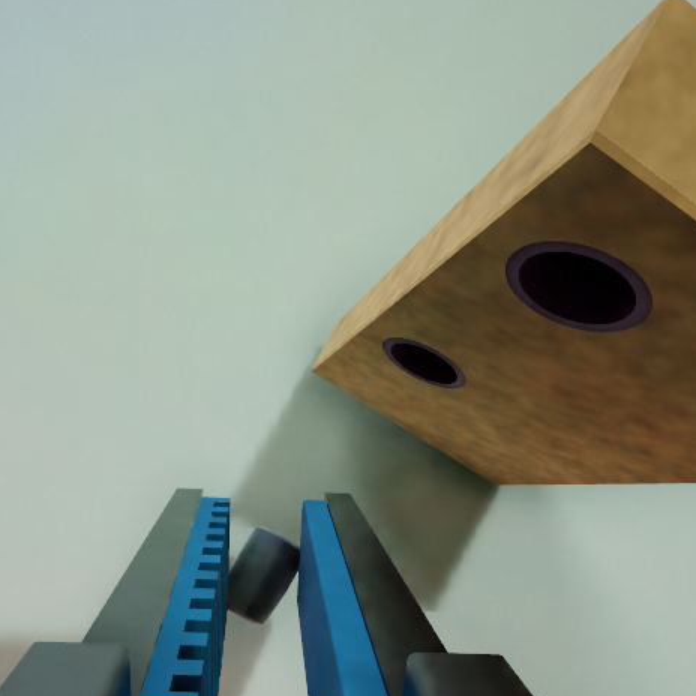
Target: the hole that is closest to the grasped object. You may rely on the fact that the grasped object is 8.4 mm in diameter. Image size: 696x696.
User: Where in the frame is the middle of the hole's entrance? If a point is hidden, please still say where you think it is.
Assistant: (423, 364)
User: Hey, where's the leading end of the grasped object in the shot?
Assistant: (281, 539)
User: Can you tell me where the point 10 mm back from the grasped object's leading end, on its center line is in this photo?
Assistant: (246, 600)
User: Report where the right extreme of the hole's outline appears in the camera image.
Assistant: (456, 381)
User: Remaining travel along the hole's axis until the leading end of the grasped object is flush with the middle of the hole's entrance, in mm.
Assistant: 29.6 mm
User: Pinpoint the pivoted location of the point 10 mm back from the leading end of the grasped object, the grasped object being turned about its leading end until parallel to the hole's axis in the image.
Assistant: (247, 600)
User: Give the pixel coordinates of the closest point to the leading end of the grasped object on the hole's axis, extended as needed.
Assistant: (315, 557)
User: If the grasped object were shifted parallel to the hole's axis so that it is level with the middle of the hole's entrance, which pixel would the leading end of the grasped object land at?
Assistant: (382, 359)
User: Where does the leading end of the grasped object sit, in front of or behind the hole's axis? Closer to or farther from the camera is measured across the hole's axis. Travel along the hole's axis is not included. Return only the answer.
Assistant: Behind
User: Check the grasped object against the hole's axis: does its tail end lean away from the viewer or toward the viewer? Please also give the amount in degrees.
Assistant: 7 deg toward
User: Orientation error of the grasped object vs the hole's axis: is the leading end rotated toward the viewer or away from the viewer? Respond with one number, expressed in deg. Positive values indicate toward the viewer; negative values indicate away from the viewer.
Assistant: -7
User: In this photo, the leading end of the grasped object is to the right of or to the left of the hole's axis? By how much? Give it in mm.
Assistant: 5.3 mm left
